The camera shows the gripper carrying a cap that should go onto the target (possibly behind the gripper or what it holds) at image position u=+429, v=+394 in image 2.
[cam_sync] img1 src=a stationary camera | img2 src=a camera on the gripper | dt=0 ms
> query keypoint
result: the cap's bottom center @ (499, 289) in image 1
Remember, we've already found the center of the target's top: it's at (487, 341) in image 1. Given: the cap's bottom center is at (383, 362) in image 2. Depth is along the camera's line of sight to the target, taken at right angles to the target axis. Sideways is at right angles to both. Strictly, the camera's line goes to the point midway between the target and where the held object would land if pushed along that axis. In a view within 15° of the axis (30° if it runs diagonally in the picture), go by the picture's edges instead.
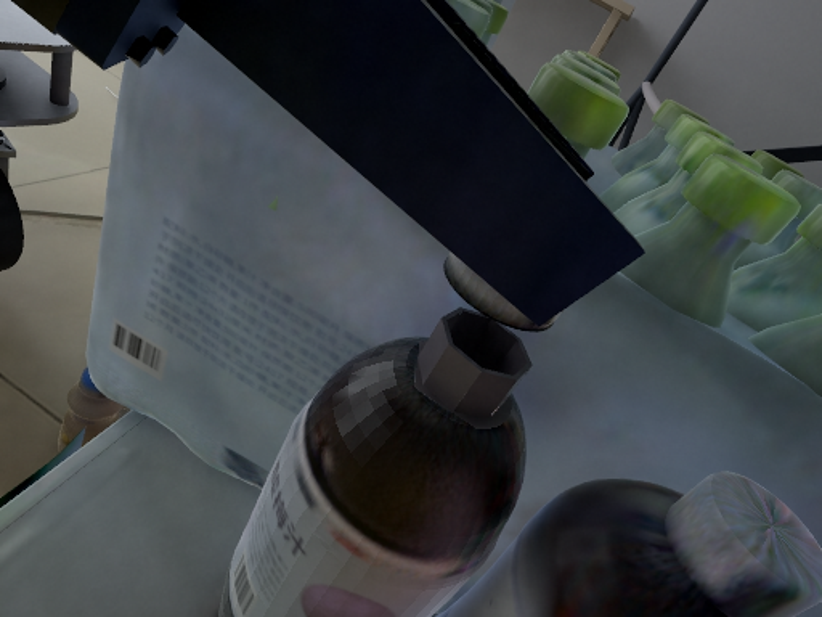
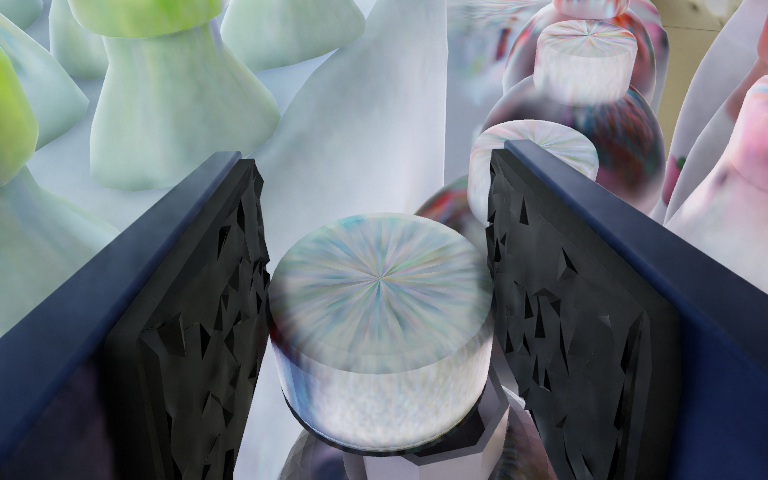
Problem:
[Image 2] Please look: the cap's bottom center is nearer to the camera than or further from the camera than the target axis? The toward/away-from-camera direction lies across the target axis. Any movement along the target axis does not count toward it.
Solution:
Nearer
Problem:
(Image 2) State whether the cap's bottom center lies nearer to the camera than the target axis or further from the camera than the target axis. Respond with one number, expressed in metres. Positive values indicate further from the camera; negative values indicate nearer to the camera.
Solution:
-0.0023
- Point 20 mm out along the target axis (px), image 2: (430, 313)
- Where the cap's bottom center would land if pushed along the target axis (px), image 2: (386, 406)
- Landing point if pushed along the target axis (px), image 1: (478, 322)
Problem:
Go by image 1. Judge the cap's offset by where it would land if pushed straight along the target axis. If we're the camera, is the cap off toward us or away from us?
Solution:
away from us
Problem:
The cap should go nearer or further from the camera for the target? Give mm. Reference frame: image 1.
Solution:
Nearer, 6.0 mm.
